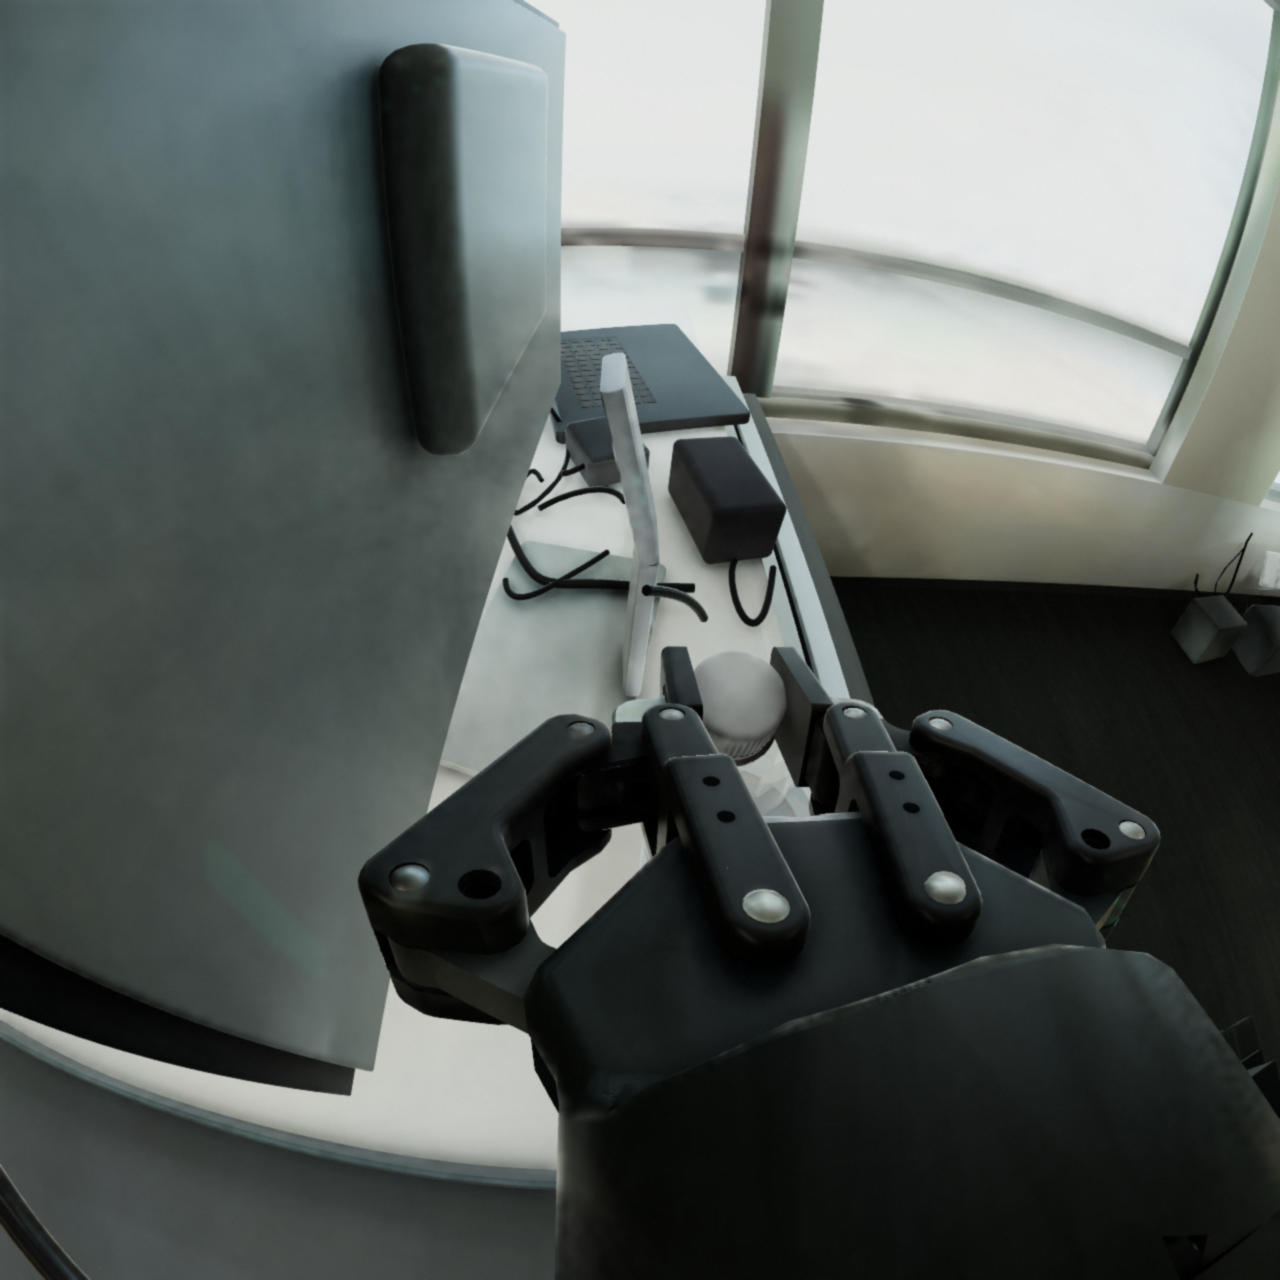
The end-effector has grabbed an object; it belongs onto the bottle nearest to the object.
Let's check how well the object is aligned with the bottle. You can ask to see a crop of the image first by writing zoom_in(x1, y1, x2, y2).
zoom_in(560, 650, 810, 900)
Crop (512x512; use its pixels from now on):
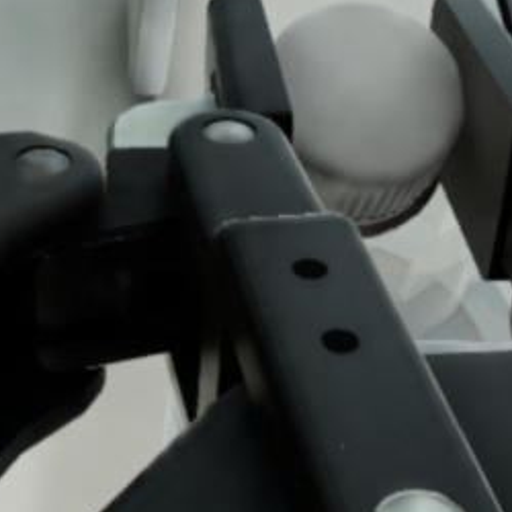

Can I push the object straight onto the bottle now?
No. Swing the object's back end 4° left and 10° farther from the camera, pivoting on its leading end. Shift the object 9.5 mm right and 7.4 mm farther from the camera. Then push it straight on.
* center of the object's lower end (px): (342, 144)
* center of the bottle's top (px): (398, 196)
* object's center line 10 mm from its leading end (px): (356, 110)
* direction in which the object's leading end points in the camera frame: [-0.05, 0.54, 0.84]
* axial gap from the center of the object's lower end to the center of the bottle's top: 18.5 mm
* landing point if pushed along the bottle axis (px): (323, 219)
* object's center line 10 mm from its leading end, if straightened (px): (354, 98)
